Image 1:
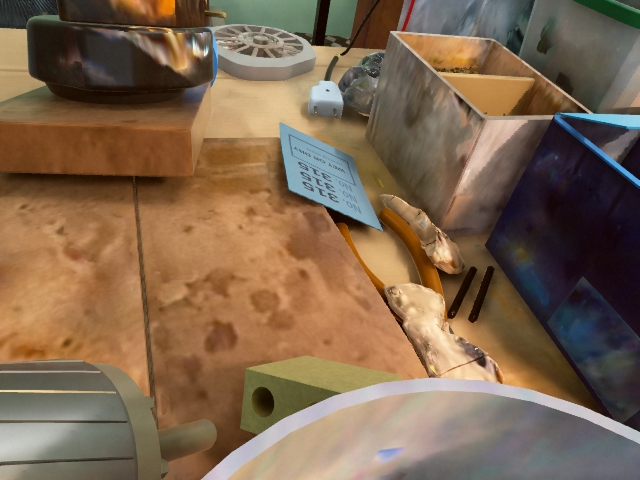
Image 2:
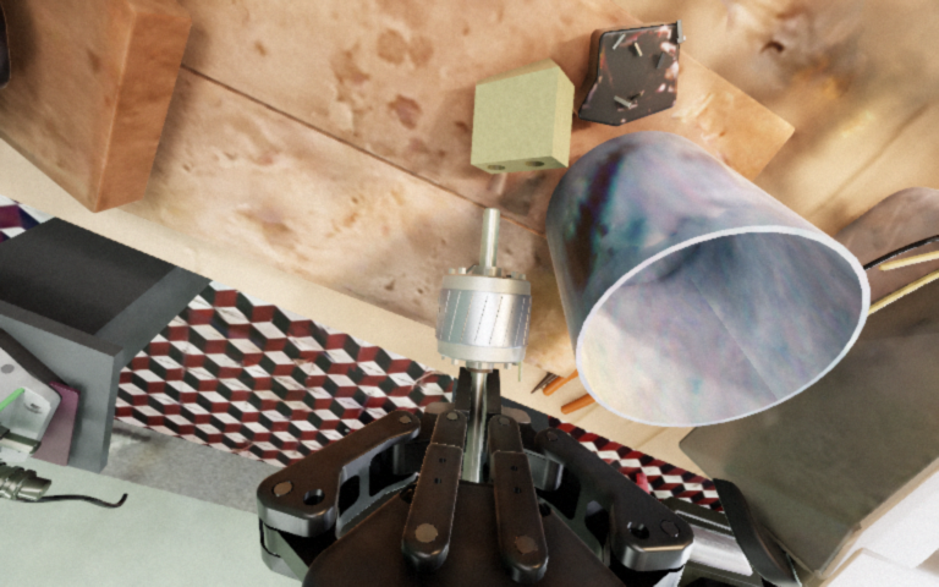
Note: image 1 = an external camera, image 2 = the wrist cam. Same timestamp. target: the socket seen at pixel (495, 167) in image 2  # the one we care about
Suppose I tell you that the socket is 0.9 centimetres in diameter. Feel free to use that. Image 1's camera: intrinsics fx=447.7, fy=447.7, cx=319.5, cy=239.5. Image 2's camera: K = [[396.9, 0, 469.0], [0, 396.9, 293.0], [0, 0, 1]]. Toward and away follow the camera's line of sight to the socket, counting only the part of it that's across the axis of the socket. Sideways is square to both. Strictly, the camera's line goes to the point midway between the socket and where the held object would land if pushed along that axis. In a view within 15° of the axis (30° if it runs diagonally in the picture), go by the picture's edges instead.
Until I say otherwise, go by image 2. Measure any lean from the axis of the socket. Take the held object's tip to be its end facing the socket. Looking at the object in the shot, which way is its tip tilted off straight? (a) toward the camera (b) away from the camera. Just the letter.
b

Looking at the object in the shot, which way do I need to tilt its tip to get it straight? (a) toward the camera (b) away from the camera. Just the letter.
a

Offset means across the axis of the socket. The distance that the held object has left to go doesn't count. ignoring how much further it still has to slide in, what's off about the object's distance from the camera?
it's too far
